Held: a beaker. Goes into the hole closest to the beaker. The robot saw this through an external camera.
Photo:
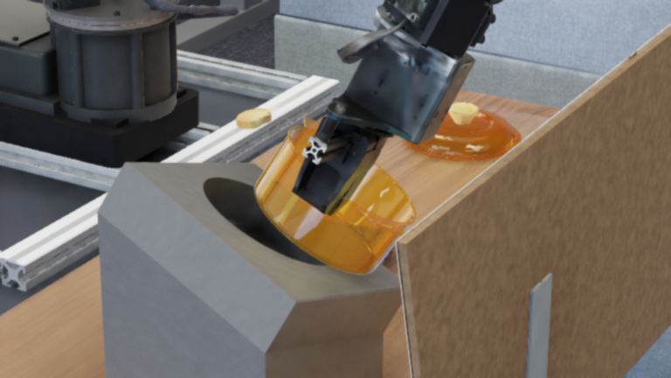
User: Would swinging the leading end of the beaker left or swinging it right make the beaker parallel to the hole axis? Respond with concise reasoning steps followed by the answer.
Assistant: Leading end at [313, 228]
10 mm back along its center line: [323, 214]
If it were straight, that would be at [322, 213]
The difference has a component of 1.4 px right
At about 1.83 px/mm, that's 1.4 / 1.83 = 0.8 mm
Its rear end leans asin(0.8 / 10) = 5° that way, so its leading end points left
So: Right
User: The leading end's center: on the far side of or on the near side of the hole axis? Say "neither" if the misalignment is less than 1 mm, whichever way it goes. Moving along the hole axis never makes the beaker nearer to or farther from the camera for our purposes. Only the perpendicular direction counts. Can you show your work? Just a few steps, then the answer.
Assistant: Leading end at [313, 228], hole at [270, 220]
Gap along the axis ≈ 4.7 mm
Pushed straight in, it lands at [309, 235]
Its miss has a component of 7.2 px to the far side
Scale that way ≈ 0.56 px/mm
Offset = 7.2 / 0.56 = 12.9 mm
So: Far side
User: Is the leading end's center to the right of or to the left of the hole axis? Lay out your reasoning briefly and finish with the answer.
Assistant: Leading end at [313, 228], hole at [270, 220]
Gap along the axis ≈ 4.7 mm
Pushed straight in, it lands at [309, 235]
Its miss has a component of 41.1 px right
Scale that way ≈ 1.83 px/mm
Offset = 41.1 / 1.83 = 22.5 mm
So: Right
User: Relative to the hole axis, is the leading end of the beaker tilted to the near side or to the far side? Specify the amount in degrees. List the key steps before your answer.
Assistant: Leading end at [313, 228]
10 mm back along its center line: [323, 214]
If it were straight, that would be at [322, 213]
The difference has a component of 0.2 px to the near side
At about 0.53 px/mm, that's 0.2 / 0.53 = 0.4 mm
Its rear end leans asin(0.4 / 10) = 2° that way, so its leading end points to the far side
So: Far side, 2°
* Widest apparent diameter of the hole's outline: 153 px
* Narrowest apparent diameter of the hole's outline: 47 px
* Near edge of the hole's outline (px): [257, 241]
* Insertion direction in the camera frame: [-0.50, 0.82, 0.28]
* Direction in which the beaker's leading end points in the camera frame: [-0.56, 0.77, 0.31]
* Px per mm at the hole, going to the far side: 0.6
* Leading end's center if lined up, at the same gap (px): [274, 213]
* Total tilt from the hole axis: 5°
